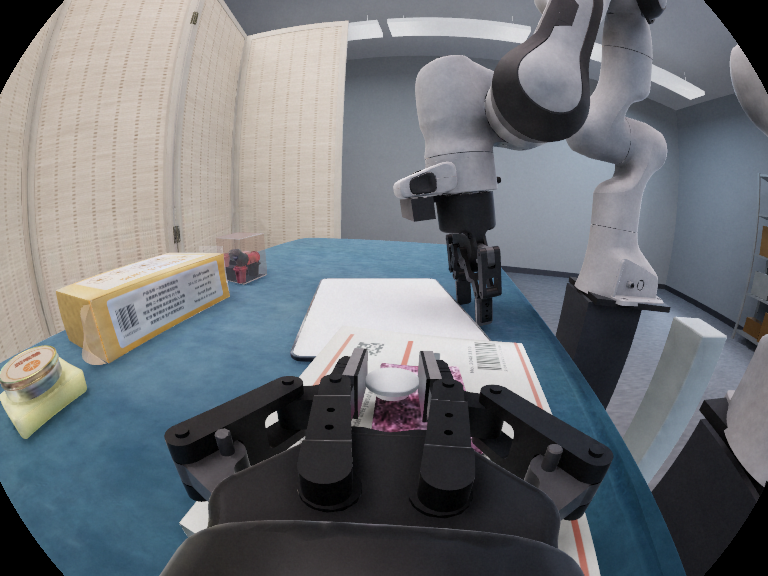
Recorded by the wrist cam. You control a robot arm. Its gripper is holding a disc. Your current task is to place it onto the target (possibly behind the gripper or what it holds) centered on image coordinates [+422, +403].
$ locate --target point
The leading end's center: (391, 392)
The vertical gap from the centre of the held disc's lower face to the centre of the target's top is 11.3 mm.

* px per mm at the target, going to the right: 1.7
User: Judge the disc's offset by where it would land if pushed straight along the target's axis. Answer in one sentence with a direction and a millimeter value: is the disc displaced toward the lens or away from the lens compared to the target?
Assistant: It is displaced 6.2 mm toward the lens.
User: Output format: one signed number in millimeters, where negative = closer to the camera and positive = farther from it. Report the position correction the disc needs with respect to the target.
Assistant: 6.2
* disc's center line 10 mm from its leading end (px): (392, 375)
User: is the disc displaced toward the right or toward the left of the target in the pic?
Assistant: toward the left
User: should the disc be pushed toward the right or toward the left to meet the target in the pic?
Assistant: toward the right
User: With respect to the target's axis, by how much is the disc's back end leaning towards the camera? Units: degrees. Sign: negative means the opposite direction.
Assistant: -8
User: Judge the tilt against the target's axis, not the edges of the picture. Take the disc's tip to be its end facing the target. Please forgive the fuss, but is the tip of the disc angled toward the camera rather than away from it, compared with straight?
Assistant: Yes
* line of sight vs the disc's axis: 61°
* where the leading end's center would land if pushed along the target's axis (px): (391, 407)
